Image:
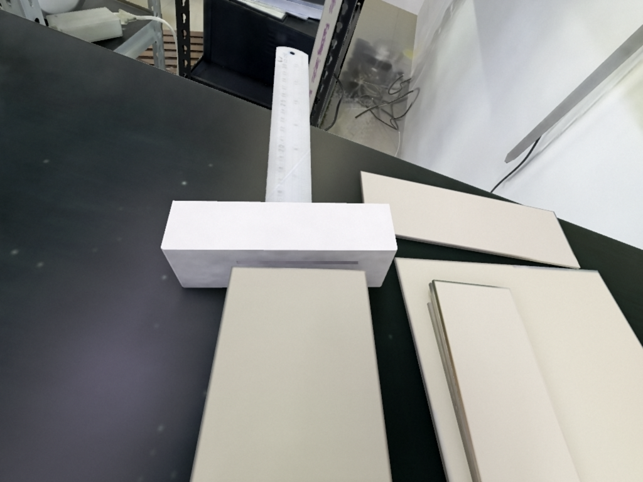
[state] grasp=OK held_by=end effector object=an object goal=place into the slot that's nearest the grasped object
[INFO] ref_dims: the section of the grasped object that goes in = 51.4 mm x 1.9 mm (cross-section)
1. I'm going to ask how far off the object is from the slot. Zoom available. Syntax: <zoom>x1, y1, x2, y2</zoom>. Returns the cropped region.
<zoom>150, 152, 480, 482</zoom>
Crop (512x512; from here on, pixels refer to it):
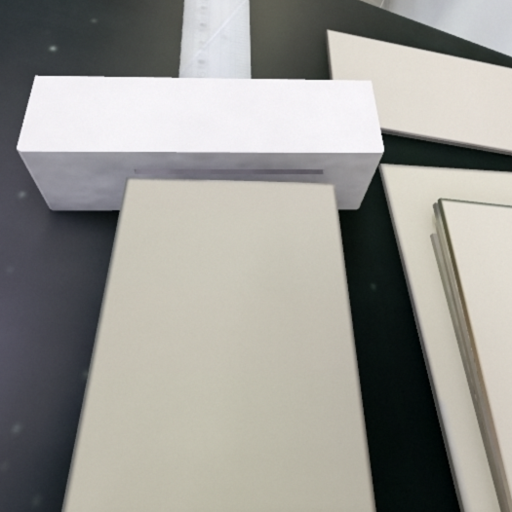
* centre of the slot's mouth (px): (230, 171)
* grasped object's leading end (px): (231, 182)
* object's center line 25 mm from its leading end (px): (229, 273)
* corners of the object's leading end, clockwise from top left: (126, 176), (334, 183), (333, 188), (127, 181)
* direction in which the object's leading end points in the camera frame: [-0.02, -0.74, 0.67]
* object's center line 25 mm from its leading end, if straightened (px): (232, 280)
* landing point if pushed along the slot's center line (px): (231, 148)
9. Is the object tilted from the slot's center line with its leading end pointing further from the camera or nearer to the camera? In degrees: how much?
8° further
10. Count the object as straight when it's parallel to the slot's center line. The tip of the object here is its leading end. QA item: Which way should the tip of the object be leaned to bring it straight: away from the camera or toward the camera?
The tip should be leaned 8° toward the camera.
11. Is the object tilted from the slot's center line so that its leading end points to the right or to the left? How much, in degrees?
2° right
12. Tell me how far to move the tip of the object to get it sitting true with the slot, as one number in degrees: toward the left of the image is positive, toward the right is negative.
2°
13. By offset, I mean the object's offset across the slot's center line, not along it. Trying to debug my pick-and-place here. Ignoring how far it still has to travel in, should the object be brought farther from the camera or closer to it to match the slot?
Farther
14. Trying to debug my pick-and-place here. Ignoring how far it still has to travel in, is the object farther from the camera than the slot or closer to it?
Closer
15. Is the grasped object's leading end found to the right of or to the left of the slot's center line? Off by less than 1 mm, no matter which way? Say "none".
none
